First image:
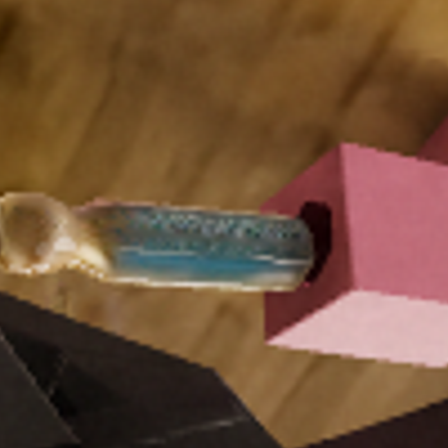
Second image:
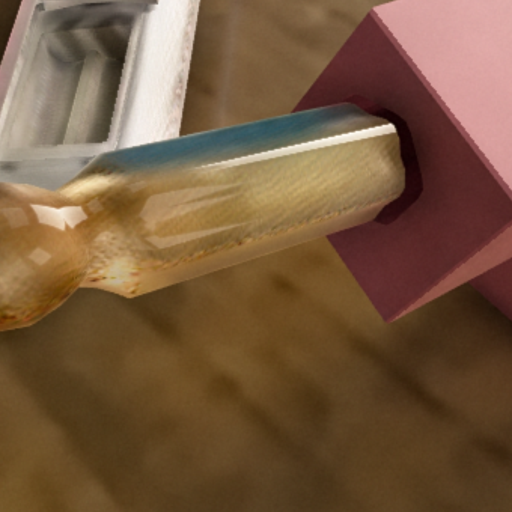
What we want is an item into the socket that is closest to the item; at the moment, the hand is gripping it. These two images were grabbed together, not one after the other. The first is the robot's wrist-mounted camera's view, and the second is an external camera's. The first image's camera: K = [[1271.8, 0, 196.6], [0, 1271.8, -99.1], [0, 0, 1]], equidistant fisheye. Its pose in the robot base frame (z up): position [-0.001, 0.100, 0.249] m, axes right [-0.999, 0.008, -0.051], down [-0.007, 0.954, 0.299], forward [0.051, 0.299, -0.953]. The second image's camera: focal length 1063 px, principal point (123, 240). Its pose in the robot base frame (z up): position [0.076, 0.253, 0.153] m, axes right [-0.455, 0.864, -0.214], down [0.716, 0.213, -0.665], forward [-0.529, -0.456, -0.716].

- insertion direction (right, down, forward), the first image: [0.88, 0.28, 0.38]
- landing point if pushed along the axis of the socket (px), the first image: (307, 254)
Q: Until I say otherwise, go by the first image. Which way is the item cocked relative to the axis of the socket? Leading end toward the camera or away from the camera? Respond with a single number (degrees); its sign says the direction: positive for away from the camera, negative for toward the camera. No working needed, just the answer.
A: 6
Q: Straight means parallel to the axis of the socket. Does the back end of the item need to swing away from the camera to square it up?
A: Yes
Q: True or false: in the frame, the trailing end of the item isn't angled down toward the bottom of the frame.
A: False
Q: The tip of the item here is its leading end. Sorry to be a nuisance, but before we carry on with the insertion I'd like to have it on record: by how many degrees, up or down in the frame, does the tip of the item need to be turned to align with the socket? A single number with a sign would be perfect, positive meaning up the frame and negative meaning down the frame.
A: -6°
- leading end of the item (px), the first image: (300, 253)
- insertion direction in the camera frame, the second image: [0.80, -0.32, 0.51]
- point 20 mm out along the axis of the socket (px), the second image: (241, 213)
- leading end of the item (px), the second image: (372, 158)
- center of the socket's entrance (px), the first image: (308, 242)
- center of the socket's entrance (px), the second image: (369, 160)
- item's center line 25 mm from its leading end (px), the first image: (174, 245)
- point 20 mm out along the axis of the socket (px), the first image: (205, 222)
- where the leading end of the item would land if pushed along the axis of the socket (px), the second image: (381, 154)
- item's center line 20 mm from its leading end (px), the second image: (250, 190)
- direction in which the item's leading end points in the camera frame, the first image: [0.85, 0.20, 0.49]
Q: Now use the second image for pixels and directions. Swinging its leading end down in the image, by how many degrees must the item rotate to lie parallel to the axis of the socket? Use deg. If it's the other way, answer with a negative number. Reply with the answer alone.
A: -5
